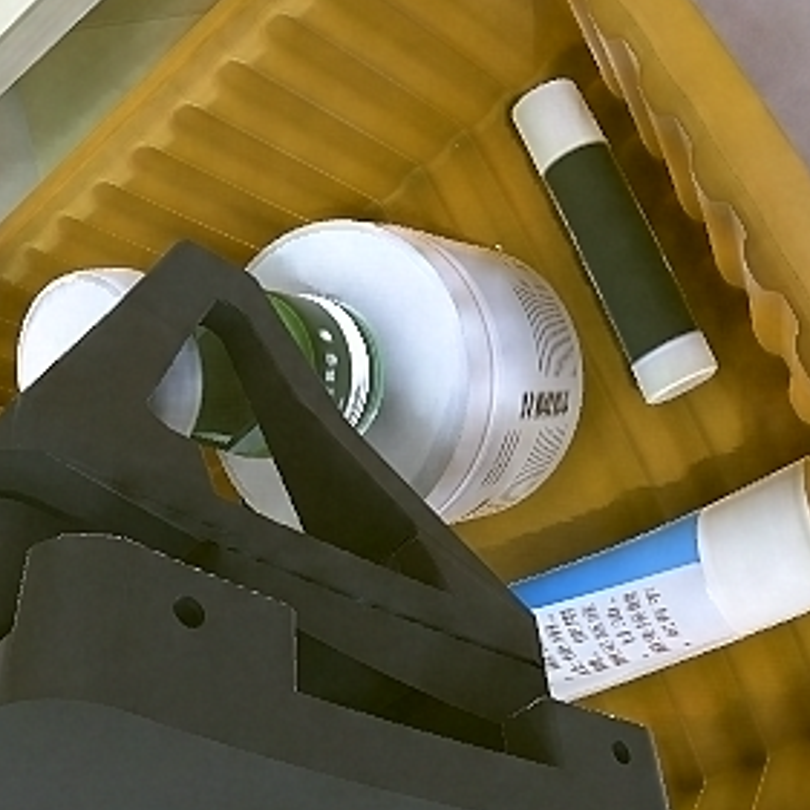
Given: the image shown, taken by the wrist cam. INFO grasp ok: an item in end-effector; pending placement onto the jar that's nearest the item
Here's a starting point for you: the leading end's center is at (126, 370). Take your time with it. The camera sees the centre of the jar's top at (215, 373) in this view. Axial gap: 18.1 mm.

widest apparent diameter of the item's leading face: 205 px
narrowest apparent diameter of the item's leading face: 143 px
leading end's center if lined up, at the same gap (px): (133, 368)
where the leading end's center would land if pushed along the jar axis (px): (208, 375)
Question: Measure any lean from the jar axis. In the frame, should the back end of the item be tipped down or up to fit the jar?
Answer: up
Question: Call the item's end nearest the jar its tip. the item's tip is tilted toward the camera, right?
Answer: no
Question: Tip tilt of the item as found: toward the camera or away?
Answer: As found, the tip is tilted 3° away from the camera.
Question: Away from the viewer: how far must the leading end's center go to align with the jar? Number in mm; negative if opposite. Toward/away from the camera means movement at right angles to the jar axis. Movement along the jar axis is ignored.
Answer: -1.6
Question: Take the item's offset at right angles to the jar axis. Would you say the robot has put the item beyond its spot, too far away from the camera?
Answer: Yes
